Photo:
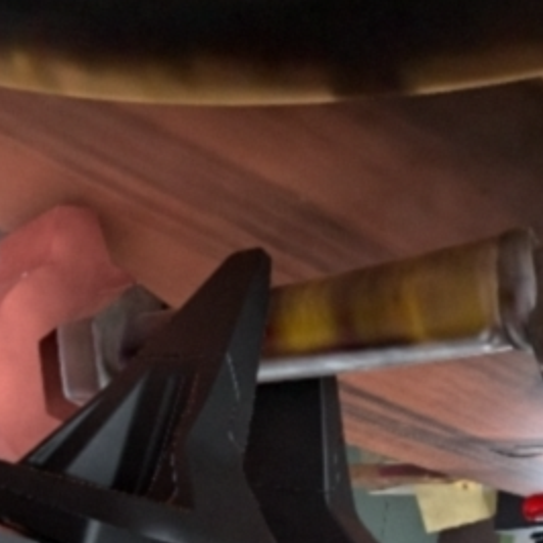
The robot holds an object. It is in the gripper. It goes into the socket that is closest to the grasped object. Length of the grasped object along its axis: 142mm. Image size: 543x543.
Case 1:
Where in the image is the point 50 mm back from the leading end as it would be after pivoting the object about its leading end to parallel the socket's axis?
(218, 340)
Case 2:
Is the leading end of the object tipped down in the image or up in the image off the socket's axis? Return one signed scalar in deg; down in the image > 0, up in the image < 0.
-0.6
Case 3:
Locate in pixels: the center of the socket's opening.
(94, 372)
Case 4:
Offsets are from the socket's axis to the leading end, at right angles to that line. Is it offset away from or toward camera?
Away
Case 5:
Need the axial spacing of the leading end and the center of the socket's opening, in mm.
4.0 mm
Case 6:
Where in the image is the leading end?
(106, 358)
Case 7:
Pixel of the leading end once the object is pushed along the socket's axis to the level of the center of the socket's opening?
(99, 359)
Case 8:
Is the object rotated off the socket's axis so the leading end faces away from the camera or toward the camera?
toward
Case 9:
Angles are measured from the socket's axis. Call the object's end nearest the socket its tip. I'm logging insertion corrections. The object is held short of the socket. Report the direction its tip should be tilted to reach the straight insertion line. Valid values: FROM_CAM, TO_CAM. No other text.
FROM_CAM
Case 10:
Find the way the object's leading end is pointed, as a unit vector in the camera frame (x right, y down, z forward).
[-0.76, 0.22, 0.61]
